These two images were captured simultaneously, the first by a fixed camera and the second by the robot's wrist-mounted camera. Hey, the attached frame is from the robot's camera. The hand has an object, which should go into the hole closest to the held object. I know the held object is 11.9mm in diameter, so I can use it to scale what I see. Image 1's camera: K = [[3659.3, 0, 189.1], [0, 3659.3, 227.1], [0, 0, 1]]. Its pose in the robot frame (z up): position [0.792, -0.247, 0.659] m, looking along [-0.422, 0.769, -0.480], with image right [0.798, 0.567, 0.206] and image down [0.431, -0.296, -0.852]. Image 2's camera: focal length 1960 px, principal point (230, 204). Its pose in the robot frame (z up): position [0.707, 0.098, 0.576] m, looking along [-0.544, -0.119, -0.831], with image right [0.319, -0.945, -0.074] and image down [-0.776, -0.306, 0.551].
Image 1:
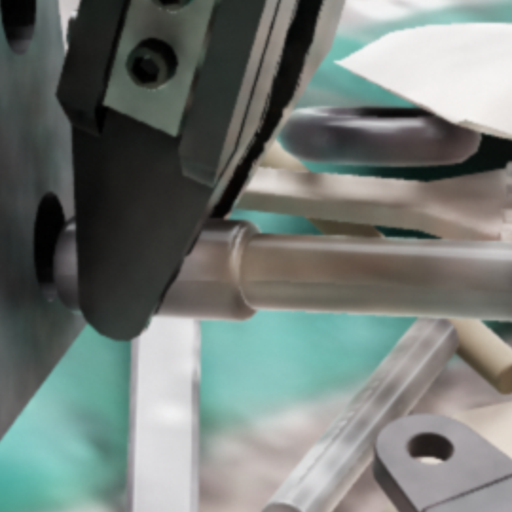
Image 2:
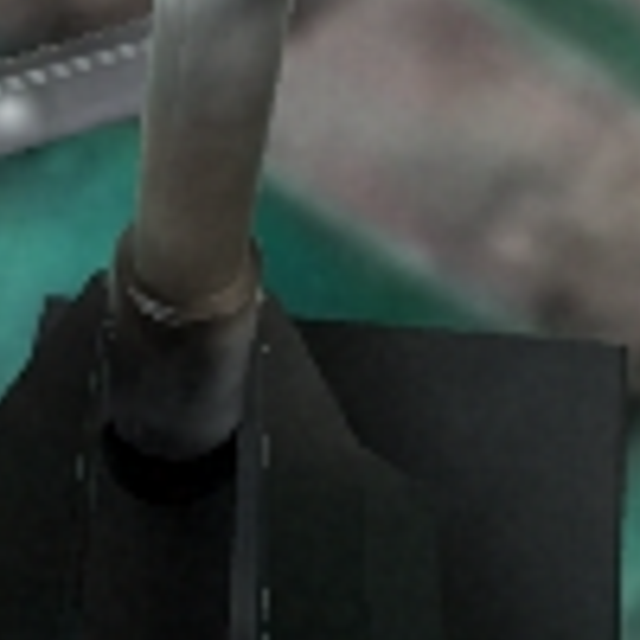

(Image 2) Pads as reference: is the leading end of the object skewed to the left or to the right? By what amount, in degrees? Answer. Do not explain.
Right, 1 deg

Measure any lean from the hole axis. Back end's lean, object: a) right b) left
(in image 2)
a

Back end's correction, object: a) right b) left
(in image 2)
b

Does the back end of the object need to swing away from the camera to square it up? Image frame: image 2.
Yes

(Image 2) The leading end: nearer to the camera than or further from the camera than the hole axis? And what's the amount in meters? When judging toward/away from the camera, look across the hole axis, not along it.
Further, 0.002 m

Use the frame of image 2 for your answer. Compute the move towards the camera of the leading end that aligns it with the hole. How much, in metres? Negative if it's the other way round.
0.002
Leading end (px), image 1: (71, 263)
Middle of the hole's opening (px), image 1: (50, 246)
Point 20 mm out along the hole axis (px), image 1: (213, 243)
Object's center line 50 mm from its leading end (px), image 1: (471, 280)
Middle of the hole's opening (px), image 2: (175, 439)
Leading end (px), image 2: (174, 404)
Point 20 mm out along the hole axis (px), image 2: (153, 314)
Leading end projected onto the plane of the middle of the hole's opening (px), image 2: (176, 416)
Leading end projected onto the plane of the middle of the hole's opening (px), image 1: (53, 263)

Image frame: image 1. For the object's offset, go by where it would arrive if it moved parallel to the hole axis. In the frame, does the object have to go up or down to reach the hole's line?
It has to go up in the frame.

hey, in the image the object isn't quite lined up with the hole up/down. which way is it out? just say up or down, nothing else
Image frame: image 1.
down
